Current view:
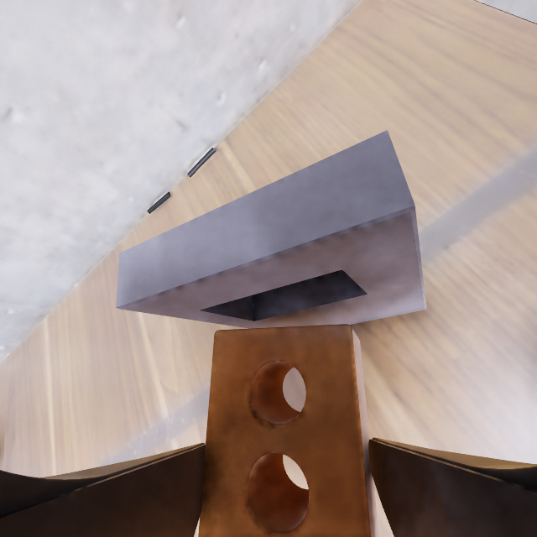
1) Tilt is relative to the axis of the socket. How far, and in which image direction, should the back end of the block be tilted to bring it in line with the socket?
8° to the right
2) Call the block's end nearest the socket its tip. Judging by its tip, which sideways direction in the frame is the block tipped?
Right
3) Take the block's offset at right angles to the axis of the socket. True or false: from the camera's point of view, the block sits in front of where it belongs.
False
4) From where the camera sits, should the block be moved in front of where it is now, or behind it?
in front
